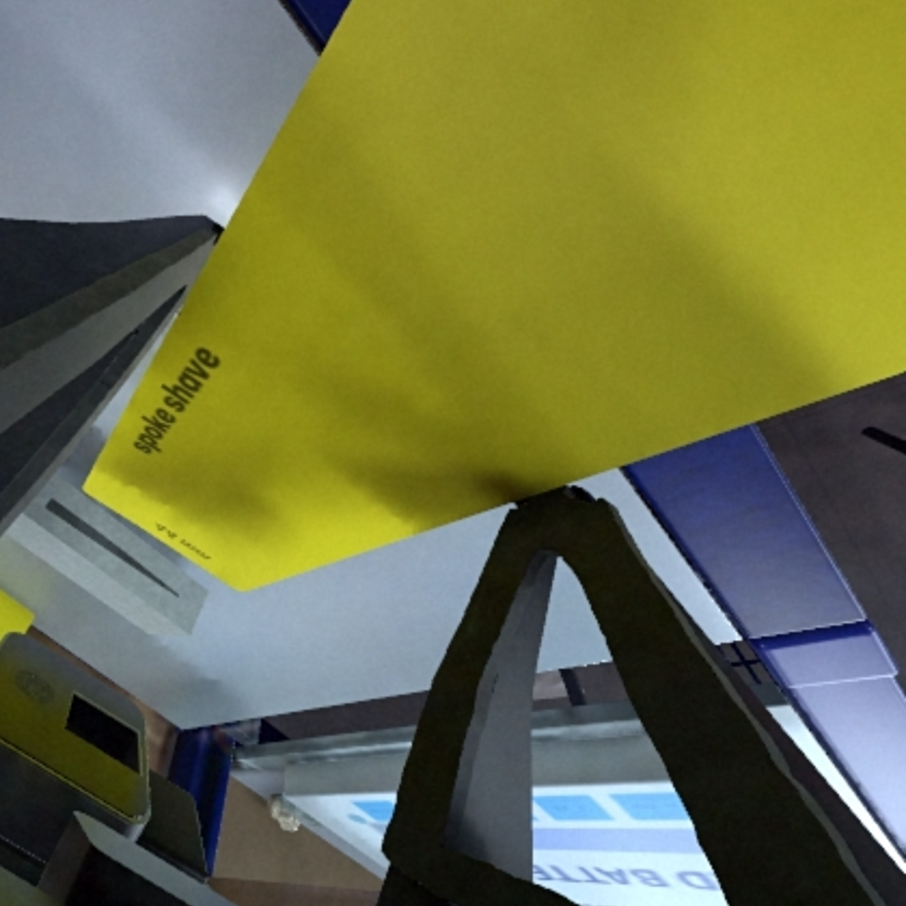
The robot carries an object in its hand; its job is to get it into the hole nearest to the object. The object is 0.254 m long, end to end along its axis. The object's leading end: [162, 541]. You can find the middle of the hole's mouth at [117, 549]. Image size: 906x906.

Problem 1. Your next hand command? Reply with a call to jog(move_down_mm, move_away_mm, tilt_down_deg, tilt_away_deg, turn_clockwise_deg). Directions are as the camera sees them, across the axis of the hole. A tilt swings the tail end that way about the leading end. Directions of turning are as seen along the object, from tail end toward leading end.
jog(-0.6, 1.4, 9, 11, 0)
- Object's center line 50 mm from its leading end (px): [213, 504]
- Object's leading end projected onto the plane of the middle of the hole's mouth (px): [115, 551]
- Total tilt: 14°
